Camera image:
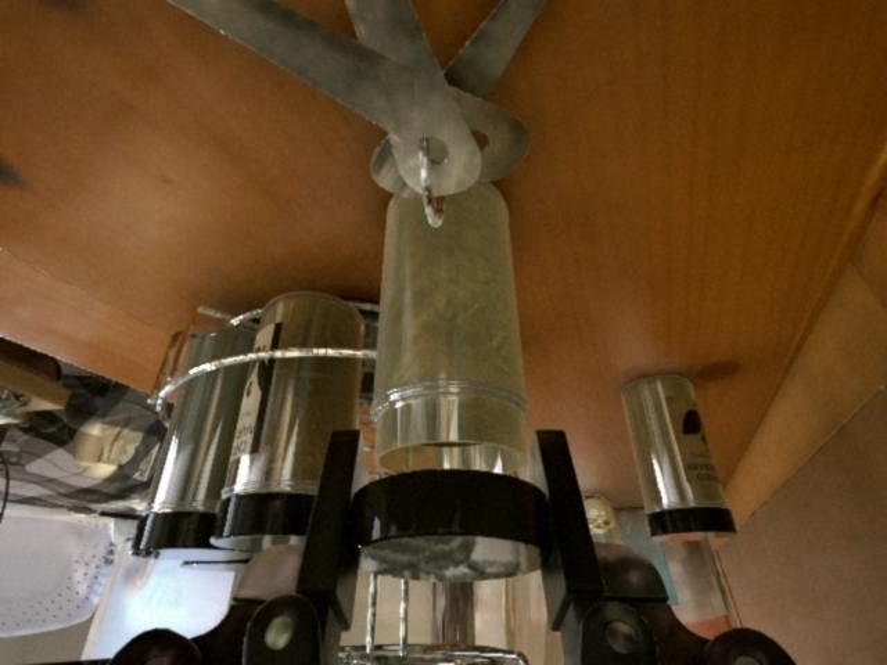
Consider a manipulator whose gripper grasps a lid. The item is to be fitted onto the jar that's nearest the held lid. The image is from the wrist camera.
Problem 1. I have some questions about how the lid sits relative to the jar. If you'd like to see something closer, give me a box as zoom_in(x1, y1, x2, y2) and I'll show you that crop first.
zoom_in(280, 295, 650, 665)
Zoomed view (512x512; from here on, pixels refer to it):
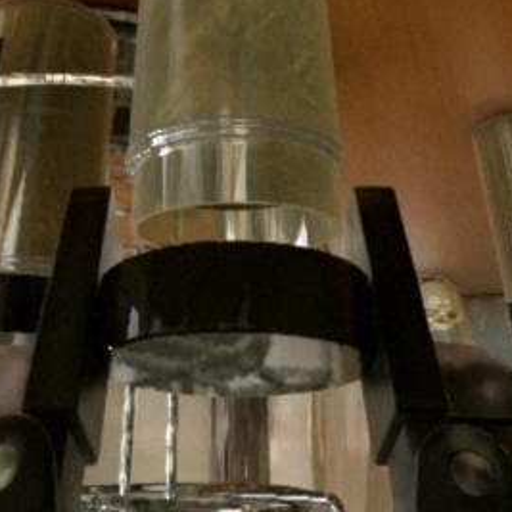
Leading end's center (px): [234, 290]
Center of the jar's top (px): [235, 232]
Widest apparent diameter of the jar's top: 213 px
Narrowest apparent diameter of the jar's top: 55 px
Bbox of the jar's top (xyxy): [129, 201, 342, 256]
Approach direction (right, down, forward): [-0.01, -0.87, 0.50]
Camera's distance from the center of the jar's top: 12.7 cm
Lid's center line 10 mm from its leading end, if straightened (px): [235, 356]
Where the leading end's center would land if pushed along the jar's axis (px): [233, 218]
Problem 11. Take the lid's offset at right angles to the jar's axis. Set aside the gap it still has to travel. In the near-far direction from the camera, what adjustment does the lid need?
Move it farther from the camera.
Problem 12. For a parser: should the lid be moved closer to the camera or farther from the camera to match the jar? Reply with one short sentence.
It should be moved farther from the camera.
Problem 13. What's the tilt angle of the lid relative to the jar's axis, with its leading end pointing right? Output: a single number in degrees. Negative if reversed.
0
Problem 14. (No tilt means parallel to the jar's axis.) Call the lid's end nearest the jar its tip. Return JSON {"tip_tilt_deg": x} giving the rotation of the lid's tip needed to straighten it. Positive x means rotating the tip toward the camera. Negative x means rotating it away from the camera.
{"tip_tilt_deg": 8}
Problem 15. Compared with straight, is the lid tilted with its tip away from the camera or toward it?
It's tilted with its tip away from the camera.
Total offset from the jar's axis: 9.7 mm
